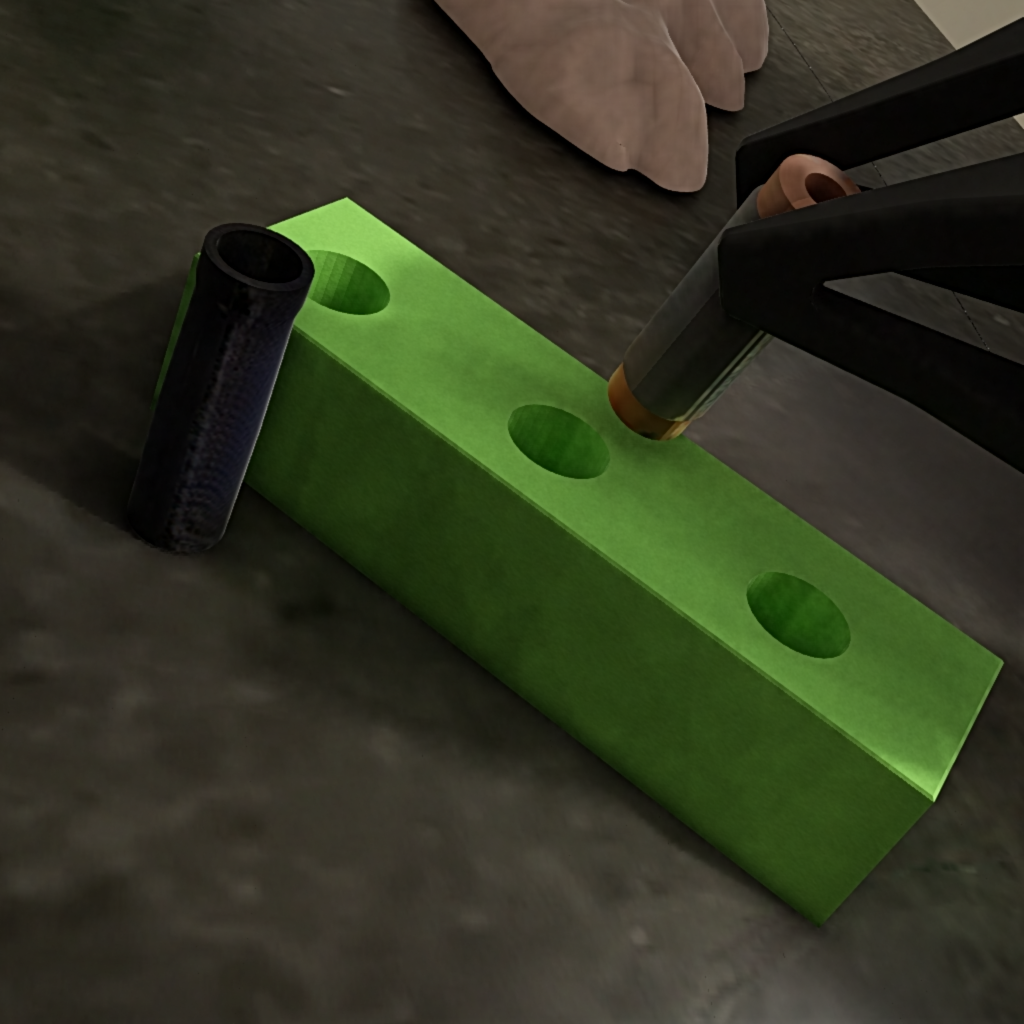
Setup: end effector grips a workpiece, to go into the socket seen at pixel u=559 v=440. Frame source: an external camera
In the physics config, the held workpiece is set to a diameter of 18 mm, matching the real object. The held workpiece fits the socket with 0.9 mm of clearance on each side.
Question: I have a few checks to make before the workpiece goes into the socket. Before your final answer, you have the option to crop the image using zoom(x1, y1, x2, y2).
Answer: zoom(410, 150, 780, 520)
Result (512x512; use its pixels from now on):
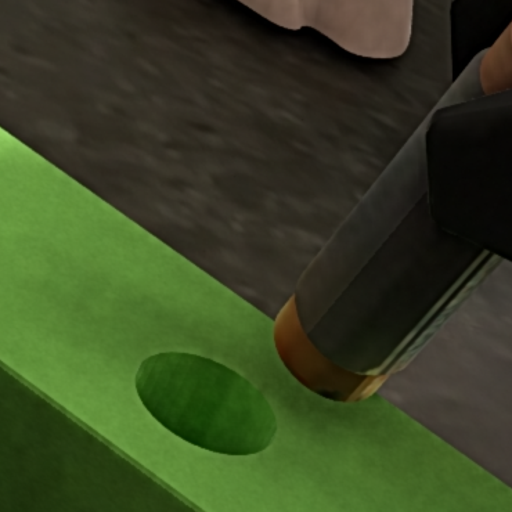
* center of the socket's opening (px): (206,402)
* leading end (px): (326,352)
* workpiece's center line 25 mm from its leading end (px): (424,237)
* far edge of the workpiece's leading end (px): (347,315)
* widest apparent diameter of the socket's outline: 153 px
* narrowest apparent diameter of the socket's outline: 84 px
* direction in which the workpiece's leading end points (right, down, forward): [-0.41, 0.51, 0.76]
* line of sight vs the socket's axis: 57 degrees
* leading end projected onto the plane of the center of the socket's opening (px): (308,385)
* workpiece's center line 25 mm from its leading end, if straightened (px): (411,200)

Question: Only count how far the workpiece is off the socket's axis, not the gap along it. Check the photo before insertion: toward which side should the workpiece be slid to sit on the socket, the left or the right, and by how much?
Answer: The left, 10.7 mm

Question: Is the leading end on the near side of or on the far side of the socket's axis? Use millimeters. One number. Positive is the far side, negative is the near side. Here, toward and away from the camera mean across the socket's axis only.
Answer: 15.3

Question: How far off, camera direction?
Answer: 15.3 mm too far from the camera.

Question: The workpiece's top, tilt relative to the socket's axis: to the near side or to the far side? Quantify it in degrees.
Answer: near side, 13 degrees

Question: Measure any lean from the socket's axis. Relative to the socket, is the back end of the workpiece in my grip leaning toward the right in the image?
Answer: Yes

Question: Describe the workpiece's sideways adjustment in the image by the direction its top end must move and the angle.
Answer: Left, 8°
